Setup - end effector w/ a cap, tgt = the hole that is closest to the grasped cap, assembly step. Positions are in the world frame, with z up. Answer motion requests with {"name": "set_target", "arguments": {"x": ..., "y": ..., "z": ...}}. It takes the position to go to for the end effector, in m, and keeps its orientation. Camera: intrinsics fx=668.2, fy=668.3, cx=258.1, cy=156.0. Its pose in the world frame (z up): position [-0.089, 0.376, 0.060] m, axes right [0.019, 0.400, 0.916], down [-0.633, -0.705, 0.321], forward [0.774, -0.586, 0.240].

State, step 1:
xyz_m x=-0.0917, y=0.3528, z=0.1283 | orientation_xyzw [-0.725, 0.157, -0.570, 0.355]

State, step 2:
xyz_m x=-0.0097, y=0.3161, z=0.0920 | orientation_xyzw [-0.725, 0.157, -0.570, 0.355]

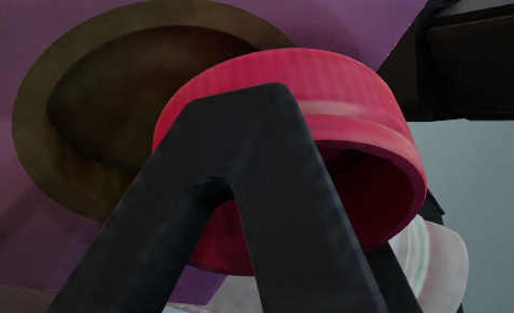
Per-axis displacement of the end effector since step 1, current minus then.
x=0.0820, y=-0.0367, z=-0.0363
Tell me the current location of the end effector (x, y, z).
x=-0.0097, y=0.3161, z=0.0920
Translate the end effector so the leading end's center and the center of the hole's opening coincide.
{"name": "set_target", "arguments": {"x": -0.0074, "y": 0.3064, "z": 0.0769}}
